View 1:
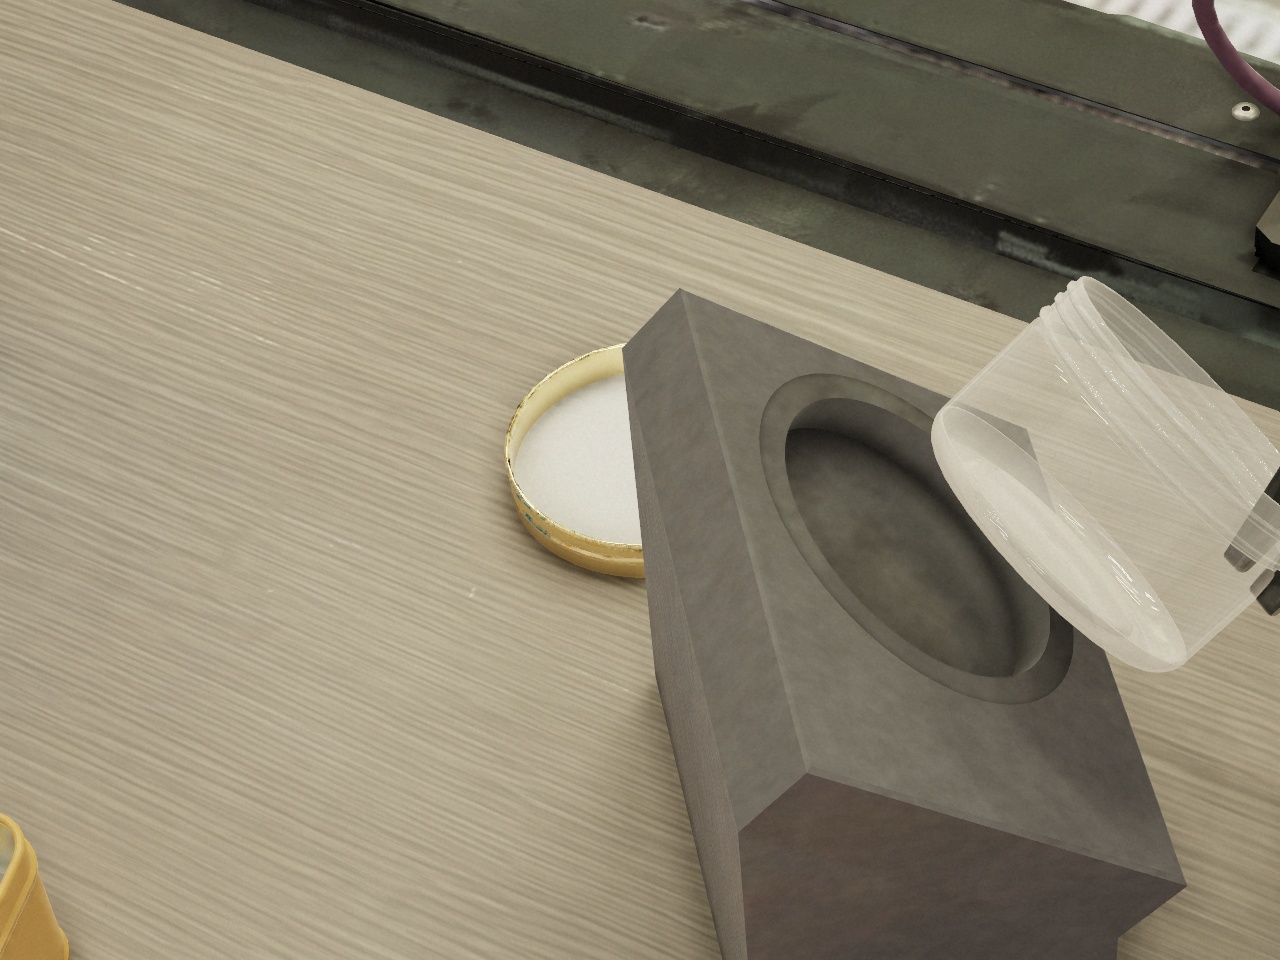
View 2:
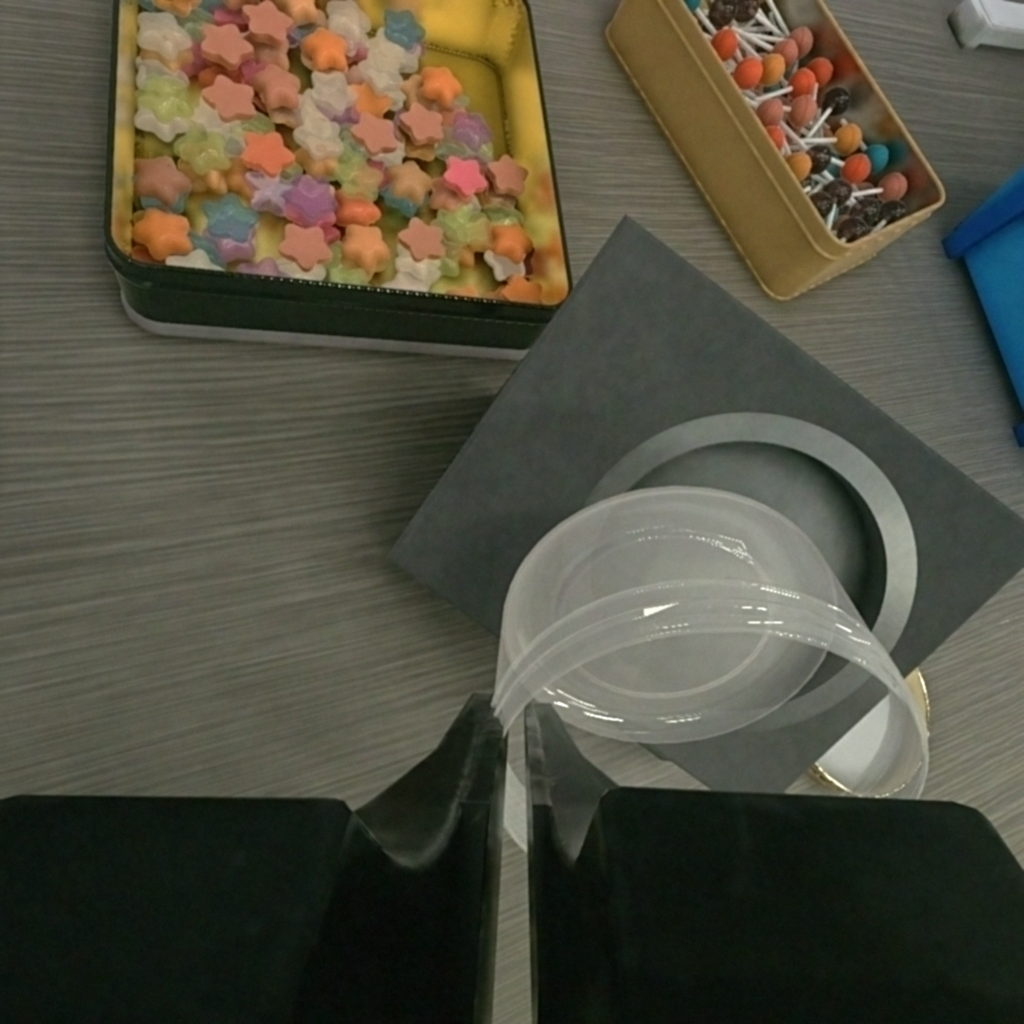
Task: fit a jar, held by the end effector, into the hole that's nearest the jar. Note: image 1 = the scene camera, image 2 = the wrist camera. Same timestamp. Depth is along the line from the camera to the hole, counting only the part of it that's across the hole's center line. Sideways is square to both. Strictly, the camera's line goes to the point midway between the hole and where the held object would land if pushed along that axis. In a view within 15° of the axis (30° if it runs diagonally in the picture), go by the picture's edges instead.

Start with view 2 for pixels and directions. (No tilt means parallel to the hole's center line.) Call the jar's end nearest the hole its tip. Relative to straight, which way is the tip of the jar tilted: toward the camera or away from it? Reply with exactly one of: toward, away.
toward

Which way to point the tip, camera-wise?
Away from the camera.

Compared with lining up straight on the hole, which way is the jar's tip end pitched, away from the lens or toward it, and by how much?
Toward the lens, 16°

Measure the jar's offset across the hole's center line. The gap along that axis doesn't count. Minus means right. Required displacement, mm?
-21.0 mm

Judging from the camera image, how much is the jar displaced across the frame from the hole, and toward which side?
21.0 mm toward the left

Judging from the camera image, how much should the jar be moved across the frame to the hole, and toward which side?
21.0 mm toward the right
